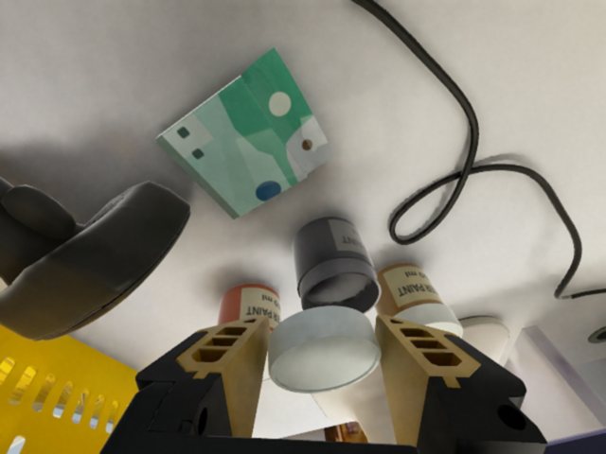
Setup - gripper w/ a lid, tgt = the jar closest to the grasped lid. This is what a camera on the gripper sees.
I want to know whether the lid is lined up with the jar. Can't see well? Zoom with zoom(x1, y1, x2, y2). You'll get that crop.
zoom(150, 194, 410, 454)
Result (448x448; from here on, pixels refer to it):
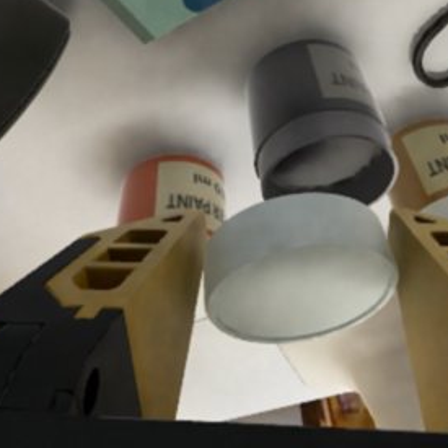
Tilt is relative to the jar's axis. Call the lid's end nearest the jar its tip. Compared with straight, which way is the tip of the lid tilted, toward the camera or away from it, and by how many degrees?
Away from the camera, 2°
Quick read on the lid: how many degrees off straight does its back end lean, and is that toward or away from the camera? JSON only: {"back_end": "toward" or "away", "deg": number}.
{"back_end": "toward", "deg": 2}
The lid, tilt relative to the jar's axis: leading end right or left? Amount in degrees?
0°
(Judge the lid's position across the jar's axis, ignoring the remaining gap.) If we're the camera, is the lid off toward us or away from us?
toward us
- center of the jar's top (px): (330, 182)
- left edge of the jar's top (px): (261, 197)
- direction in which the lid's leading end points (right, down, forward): [-0.12, -0.59, 0.80]
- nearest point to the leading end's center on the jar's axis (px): (347, 246)
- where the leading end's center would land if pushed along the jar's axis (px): (282, 182)
